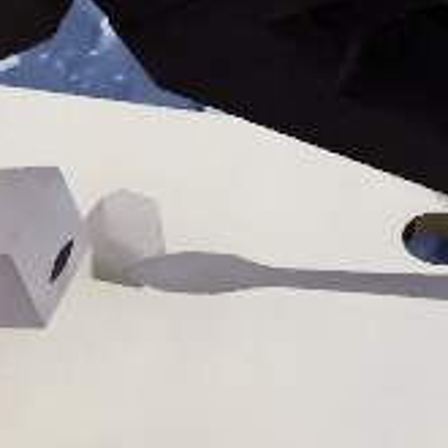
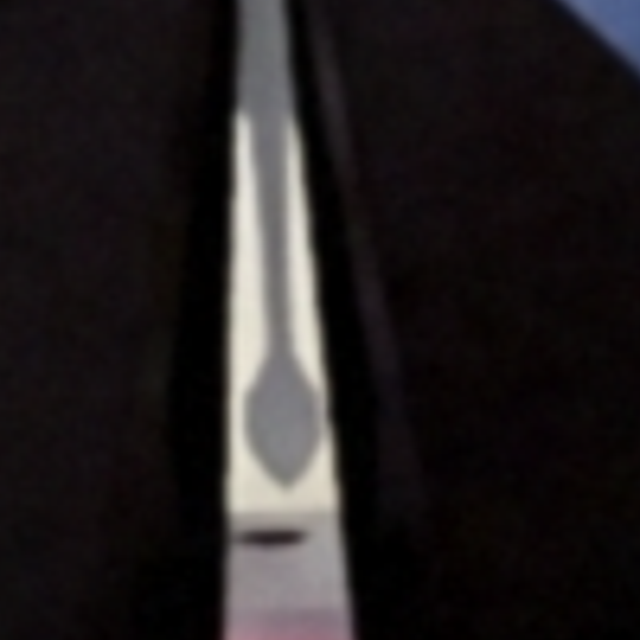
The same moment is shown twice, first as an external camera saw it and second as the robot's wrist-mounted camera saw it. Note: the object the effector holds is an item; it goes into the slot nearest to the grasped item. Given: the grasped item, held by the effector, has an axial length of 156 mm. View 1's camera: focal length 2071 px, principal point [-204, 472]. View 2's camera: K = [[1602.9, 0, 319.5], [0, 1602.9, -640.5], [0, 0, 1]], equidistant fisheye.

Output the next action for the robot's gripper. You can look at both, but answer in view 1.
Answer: Tilt the item's tail end 4° toward the top of the picture and 2° to the near side, pivoting on its leading end. Move the item 0.9 mm toward the top of the picture and 1.9 mm to the far side. Then push it straight in.

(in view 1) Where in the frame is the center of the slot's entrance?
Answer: [61, 261]

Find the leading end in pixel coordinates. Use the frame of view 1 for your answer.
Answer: [119, 267]

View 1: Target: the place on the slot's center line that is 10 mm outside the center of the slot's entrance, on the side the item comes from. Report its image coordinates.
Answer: [129, 260]

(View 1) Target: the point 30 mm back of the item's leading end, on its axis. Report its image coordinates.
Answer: [348, 283]

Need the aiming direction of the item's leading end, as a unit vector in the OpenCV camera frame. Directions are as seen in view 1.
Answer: [-0.82, -0.12, 0.57]

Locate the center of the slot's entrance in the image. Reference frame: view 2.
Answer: [270, 538]

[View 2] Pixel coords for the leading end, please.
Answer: [287, 491]

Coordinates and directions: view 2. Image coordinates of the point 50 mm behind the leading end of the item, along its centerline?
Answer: [267, 100]

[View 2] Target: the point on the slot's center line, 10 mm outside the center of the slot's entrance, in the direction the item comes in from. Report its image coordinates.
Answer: [265, 484]

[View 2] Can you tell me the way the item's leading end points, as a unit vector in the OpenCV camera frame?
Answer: [0.02, 0.99, 0.17]

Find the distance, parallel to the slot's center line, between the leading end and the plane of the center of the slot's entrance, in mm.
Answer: 9.6 mm

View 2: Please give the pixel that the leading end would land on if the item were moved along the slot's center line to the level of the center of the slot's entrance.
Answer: [291, 542]

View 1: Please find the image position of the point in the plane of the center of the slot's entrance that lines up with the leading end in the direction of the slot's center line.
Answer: [53, 268]
